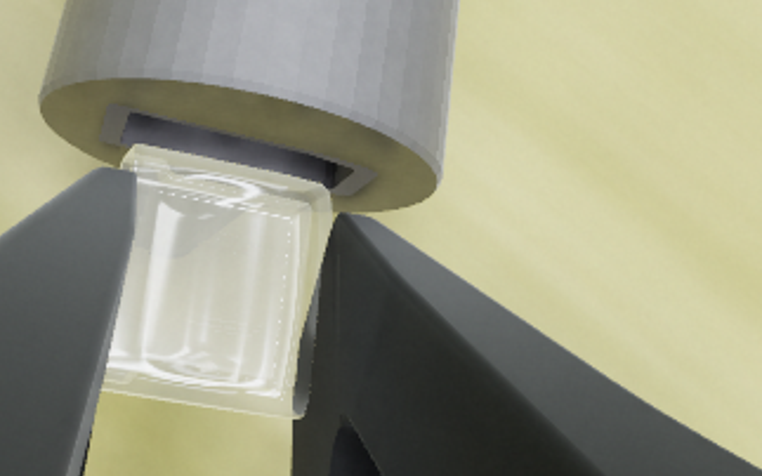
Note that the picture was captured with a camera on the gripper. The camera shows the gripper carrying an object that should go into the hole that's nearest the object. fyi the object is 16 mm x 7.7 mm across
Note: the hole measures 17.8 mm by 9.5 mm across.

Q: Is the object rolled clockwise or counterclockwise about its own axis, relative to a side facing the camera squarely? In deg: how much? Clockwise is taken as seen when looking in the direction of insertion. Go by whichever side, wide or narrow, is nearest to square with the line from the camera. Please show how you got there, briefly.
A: Across its leading end, its midline runs from (128, 149) to (322, 188)
Square to the camera, that would run from (127, 154) to (327, 183)
So it's rolled about 13° clockwise
So: 13° clockwise
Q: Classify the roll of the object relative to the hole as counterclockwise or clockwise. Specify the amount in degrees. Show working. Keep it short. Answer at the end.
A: Across its leading end, its midline runs from (128, 149) to (322, 188)
Matched to the hole, that would run from (127, 151) to (324, 186)
So it's rolled about 5° clockwise
So: 5° clockwise
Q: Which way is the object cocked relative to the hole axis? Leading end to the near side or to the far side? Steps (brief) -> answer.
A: If it were straight, the object would be seen about 75° from end-on
It's seen about 77° from end-on
Its tail end leans 77 - 75 = 2° to the far side, so its leading end points to the near side
So: Near side
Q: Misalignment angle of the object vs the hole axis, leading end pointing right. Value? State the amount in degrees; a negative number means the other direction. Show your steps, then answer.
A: Leading end at (226, 169)
10 mm back along its center line: (208, 304)
If it were straight, that would be at (201, 303)
The difference has a component of 7.4 px right
At about 13.79 px/mm, that's 7.4 / 13.79 = 0.5 mm
Its tail end leans asin(0.5 / 10) = 3° that way, so its leading end points left
So: -3
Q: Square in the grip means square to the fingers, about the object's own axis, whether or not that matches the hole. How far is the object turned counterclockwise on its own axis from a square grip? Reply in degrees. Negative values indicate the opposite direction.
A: -6
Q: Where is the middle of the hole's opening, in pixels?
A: (234, 154)
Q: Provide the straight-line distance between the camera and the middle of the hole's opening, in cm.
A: 8.6 cm
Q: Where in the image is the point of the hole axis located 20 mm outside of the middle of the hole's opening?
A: (182, 428)
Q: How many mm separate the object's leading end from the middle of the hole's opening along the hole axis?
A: 1.7 mm
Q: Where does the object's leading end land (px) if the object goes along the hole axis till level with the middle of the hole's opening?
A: (230, 148)
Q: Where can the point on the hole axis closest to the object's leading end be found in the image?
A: (230, 175)
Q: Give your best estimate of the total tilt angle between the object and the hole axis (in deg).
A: 3
